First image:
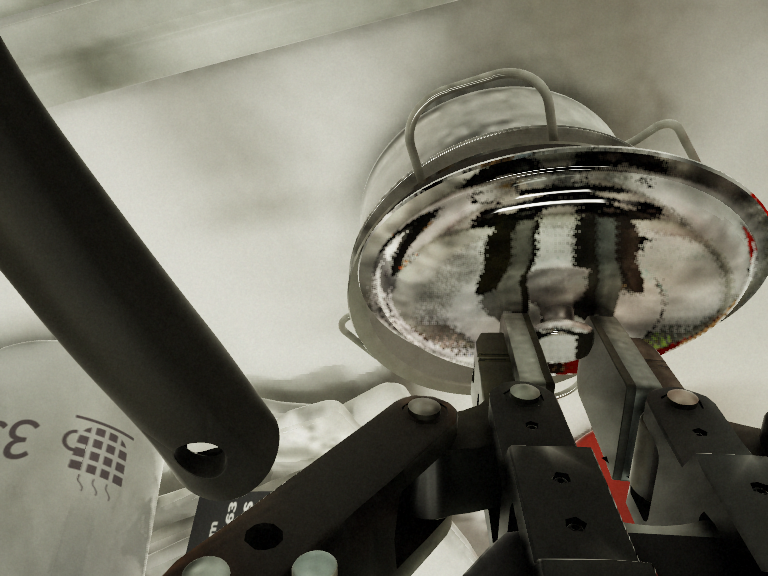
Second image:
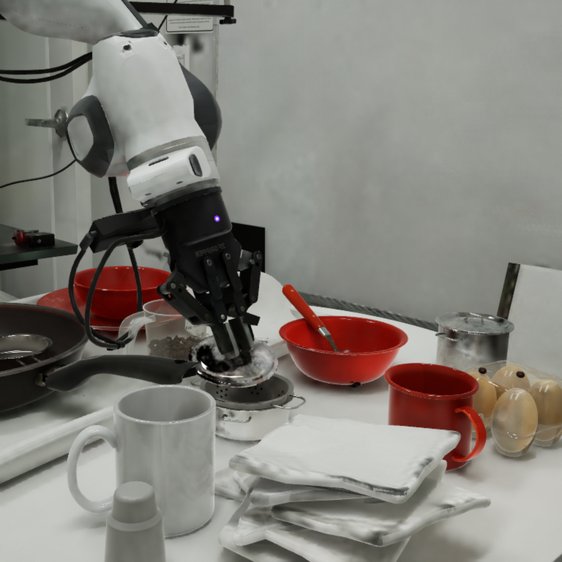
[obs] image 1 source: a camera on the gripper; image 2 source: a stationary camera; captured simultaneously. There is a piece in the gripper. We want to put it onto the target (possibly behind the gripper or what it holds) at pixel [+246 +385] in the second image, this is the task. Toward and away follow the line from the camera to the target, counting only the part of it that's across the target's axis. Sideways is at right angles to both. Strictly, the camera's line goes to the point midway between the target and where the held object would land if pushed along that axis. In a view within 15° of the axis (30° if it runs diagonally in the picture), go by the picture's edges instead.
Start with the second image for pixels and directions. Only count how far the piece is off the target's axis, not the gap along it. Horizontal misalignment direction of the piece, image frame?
left
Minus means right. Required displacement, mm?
-14.9 mm
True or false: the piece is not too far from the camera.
False
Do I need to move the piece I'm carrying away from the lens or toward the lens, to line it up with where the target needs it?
I need to move it toward the lens.
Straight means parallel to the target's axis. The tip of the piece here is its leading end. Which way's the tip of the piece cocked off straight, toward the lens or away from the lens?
Away
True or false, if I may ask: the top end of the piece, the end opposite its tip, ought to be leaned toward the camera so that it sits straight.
False
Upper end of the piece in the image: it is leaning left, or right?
right
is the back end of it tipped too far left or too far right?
right
